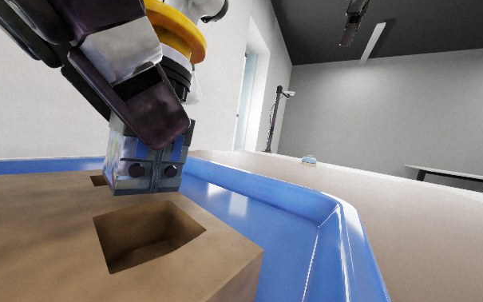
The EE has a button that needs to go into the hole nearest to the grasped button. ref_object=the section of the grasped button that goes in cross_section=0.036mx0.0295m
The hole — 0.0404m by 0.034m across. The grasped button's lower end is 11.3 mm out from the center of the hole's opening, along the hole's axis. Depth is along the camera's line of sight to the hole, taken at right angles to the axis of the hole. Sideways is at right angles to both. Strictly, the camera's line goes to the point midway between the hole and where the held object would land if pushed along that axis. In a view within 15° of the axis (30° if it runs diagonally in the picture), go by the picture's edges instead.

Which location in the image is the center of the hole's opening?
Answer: [150, 223]
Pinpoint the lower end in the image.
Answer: [140, 182]
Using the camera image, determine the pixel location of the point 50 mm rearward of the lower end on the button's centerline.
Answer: [159, 87]
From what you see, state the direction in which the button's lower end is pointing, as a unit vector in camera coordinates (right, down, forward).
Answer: [-0.23, 0.97, 0.08]
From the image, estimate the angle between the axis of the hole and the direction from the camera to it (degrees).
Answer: 59°
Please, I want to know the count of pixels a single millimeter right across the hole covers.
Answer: 2.6
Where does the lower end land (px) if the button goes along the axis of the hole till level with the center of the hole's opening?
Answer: [139, 203]
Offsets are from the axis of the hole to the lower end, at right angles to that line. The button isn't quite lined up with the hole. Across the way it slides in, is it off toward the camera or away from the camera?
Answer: away
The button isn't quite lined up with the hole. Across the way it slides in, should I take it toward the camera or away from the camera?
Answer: toward
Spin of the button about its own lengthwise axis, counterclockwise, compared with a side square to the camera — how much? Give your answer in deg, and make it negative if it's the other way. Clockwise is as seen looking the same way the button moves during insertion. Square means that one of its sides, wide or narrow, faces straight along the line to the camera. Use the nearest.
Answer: 19
